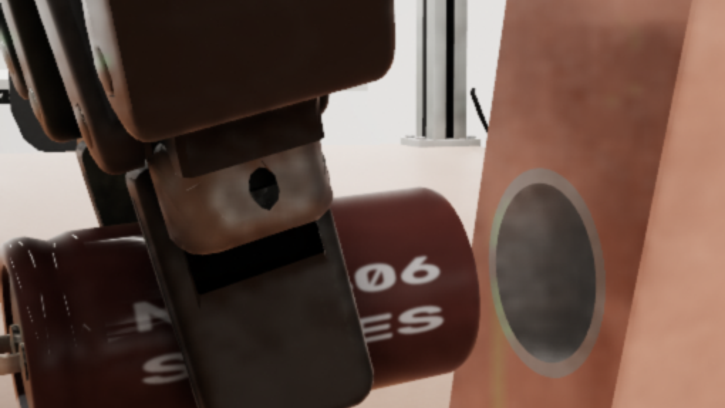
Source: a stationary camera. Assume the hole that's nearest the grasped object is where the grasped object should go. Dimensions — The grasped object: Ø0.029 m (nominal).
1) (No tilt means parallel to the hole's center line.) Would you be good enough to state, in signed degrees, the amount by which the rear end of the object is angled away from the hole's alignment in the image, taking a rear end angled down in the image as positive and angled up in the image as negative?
+4°
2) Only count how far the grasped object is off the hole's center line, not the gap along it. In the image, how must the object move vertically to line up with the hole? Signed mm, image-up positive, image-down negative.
-0.8 mm
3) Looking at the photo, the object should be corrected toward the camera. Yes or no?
No
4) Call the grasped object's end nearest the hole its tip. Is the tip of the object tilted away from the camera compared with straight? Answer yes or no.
no
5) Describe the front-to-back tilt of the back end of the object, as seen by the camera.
Leaning away from the camera
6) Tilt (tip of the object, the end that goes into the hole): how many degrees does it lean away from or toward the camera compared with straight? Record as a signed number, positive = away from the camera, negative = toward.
-3°
